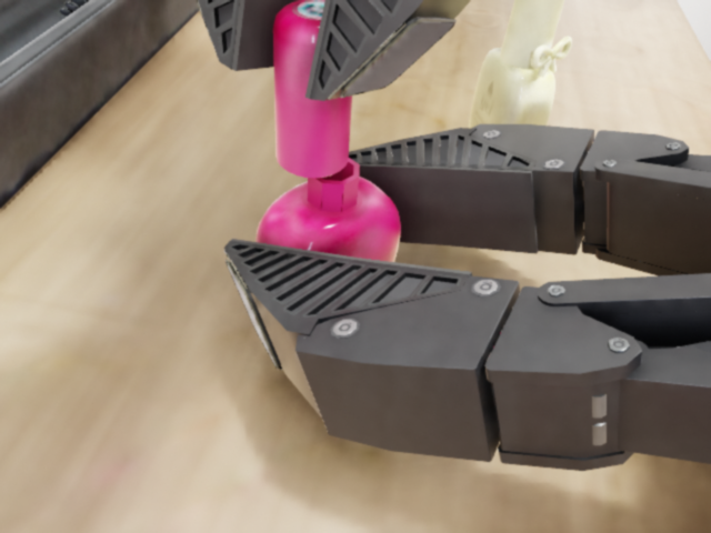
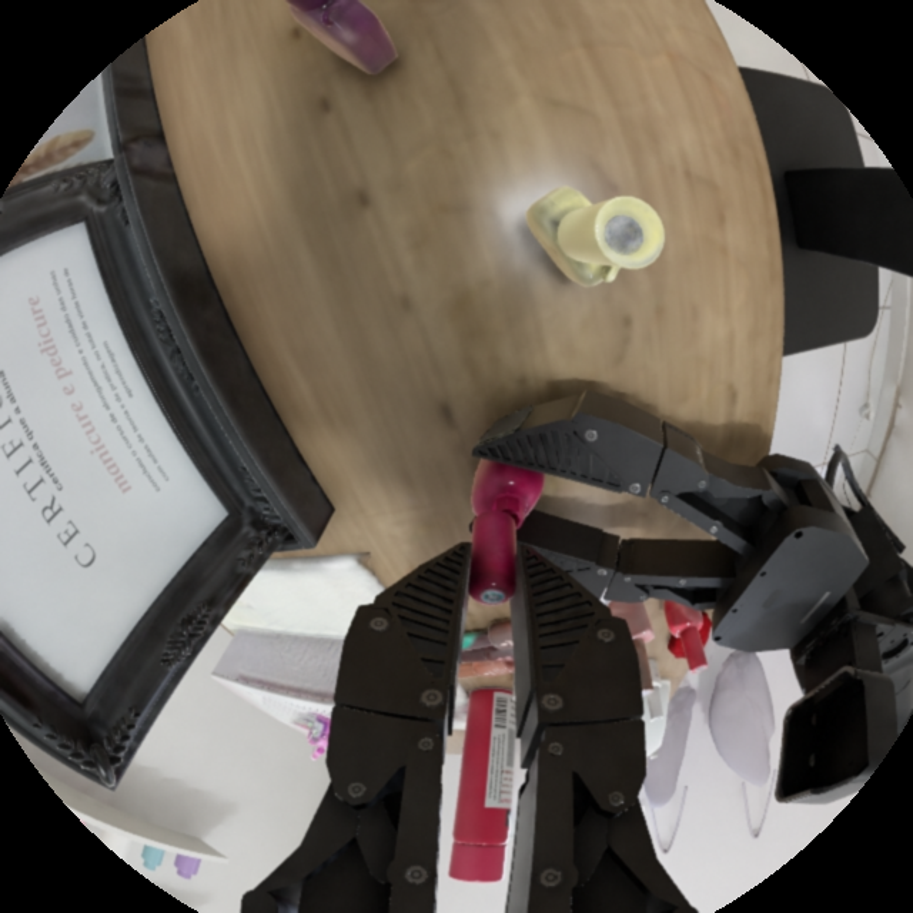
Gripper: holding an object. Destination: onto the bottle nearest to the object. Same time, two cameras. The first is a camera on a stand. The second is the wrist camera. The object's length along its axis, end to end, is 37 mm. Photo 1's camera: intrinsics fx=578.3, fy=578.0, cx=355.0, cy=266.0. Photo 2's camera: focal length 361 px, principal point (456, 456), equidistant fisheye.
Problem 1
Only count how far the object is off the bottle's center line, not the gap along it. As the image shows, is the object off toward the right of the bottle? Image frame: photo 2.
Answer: No
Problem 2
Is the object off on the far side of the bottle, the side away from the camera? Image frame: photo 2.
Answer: Yes
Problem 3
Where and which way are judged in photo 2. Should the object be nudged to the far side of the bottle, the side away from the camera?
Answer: No
